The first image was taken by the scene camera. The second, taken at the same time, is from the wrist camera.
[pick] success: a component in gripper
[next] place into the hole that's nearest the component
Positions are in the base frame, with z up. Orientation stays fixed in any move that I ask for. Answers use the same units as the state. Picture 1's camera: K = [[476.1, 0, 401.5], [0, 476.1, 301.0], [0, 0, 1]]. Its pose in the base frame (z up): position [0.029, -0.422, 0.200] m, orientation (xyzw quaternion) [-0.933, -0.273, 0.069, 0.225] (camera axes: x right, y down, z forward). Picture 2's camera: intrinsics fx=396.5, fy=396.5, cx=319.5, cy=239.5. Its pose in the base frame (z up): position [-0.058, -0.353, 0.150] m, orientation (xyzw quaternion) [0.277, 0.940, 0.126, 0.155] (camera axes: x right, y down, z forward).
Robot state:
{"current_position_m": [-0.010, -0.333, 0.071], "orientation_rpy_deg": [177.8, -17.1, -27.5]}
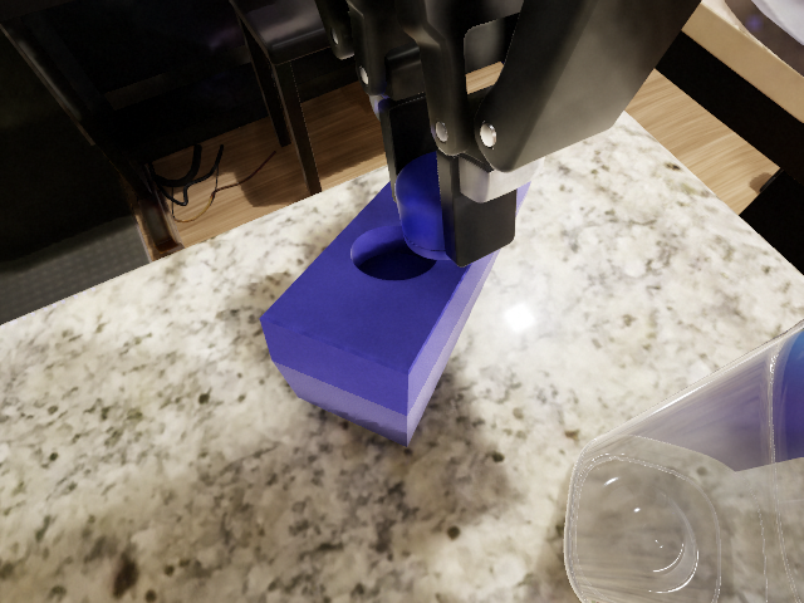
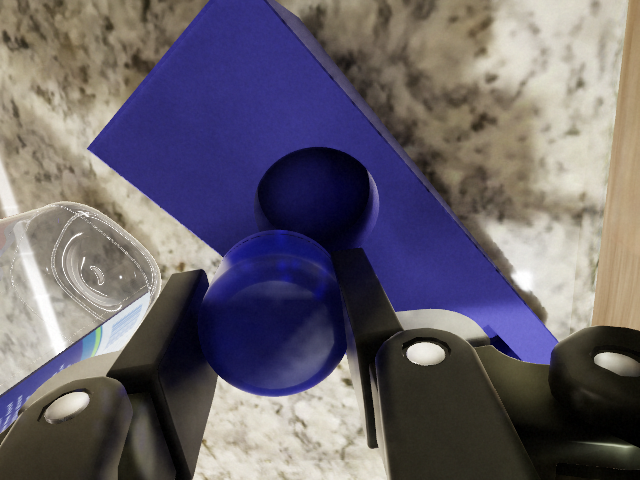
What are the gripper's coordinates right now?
[-0.010, -0.333, 0.071]
